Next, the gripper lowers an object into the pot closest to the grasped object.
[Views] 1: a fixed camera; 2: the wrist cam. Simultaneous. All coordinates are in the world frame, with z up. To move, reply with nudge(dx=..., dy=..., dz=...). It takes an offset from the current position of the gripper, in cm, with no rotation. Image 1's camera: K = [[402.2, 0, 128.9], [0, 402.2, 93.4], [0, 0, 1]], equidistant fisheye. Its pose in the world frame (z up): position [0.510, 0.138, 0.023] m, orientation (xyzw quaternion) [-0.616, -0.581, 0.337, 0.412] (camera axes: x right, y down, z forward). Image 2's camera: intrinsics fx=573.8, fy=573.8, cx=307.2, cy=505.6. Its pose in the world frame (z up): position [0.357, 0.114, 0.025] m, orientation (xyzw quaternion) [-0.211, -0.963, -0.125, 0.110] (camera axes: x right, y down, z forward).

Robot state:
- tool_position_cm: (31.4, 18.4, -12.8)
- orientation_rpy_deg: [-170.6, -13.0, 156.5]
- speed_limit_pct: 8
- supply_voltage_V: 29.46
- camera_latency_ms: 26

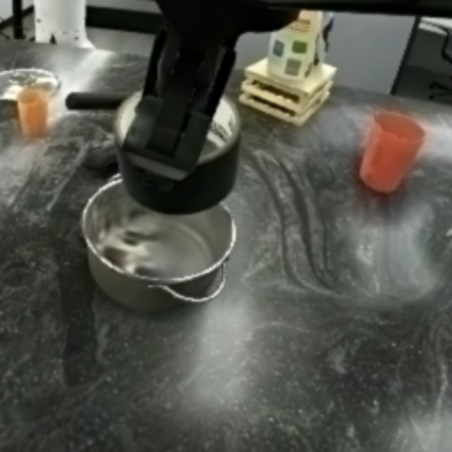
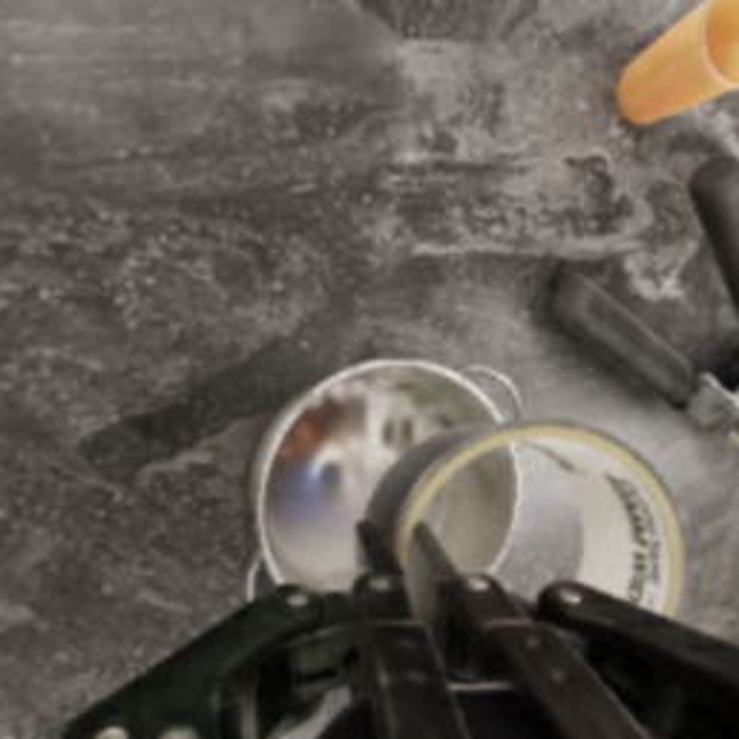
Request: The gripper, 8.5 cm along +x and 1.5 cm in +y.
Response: nudge(dx=8.5, dy=1.5, dz=0.0)
